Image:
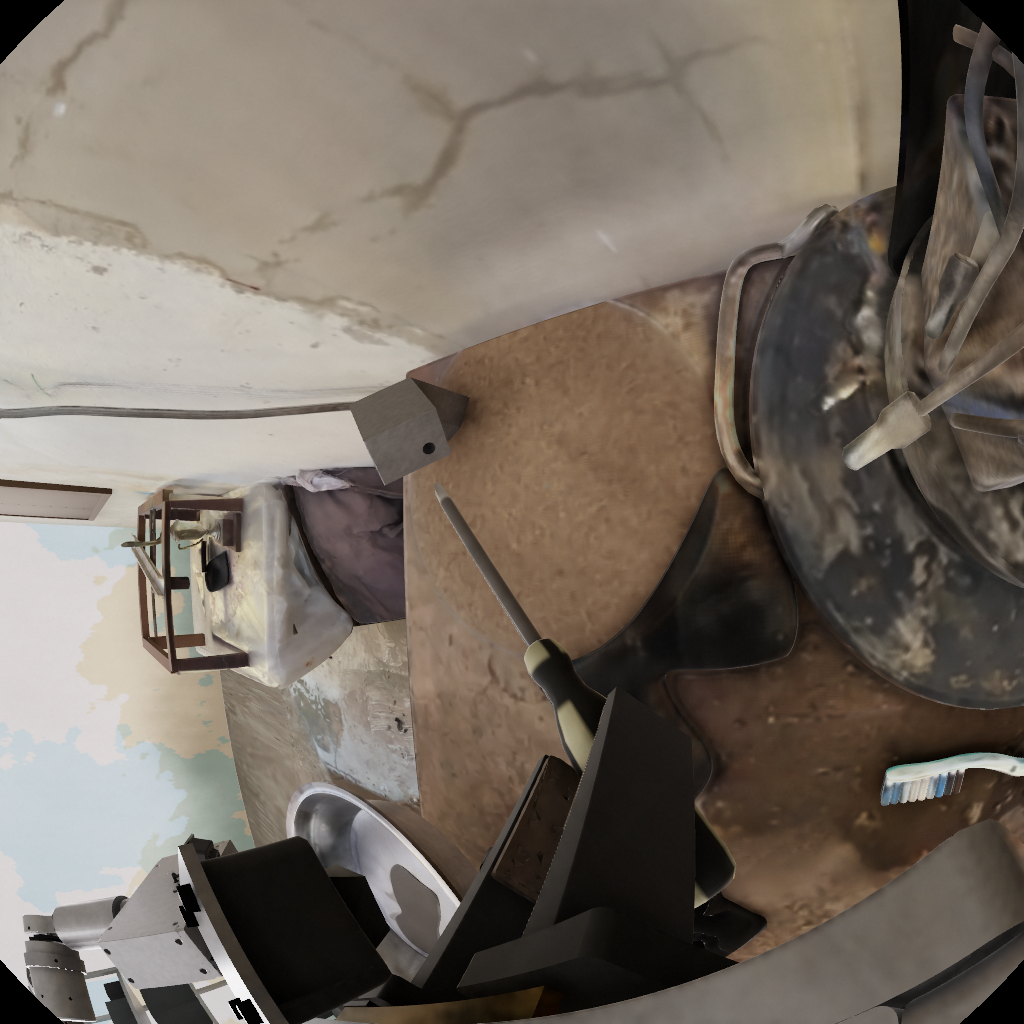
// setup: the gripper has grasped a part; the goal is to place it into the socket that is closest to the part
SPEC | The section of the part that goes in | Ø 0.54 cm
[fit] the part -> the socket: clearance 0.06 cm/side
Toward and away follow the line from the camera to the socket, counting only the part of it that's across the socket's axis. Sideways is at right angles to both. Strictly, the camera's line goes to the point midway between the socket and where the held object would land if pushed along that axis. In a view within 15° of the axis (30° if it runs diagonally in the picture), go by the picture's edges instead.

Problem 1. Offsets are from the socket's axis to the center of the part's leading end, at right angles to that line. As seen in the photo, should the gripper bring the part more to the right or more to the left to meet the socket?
It should bring it more to the right.
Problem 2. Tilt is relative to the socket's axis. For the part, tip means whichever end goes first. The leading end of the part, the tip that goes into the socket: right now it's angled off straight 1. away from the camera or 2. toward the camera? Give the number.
2
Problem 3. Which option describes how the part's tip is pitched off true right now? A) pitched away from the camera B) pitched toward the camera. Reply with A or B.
B
